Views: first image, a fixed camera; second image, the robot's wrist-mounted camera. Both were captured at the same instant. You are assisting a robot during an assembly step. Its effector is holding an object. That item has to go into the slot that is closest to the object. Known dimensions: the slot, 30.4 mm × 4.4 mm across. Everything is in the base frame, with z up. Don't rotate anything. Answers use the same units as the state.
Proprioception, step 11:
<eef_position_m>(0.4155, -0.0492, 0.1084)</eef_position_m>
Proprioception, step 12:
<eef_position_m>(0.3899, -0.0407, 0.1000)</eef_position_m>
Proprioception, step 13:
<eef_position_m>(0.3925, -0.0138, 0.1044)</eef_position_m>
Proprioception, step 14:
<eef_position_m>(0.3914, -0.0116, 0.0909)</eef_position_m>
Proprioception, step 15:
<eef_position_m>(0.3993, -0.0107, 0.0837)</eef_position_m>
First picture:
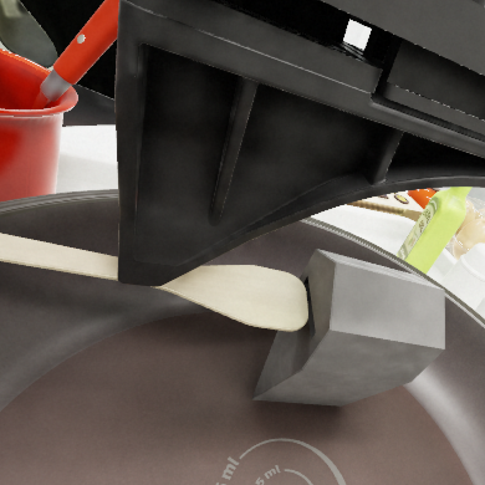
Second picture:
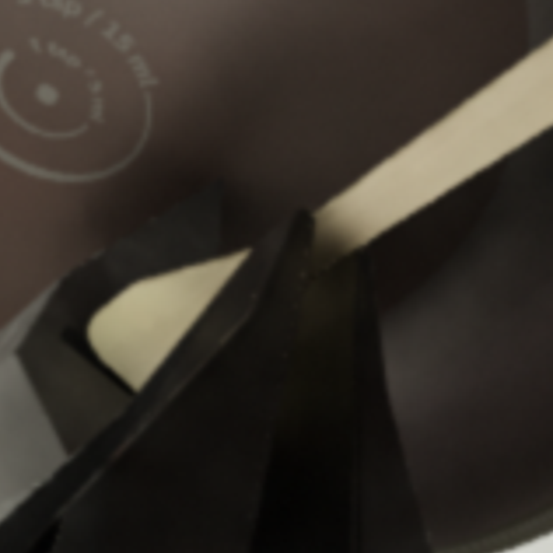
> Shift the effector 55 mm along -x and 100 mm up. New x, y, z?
(0.3443, -0.0107, 0.1837)

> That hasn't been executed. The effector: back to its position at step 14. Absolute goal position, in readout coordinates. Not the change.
(0.3914, -0.0116, 0.0909)
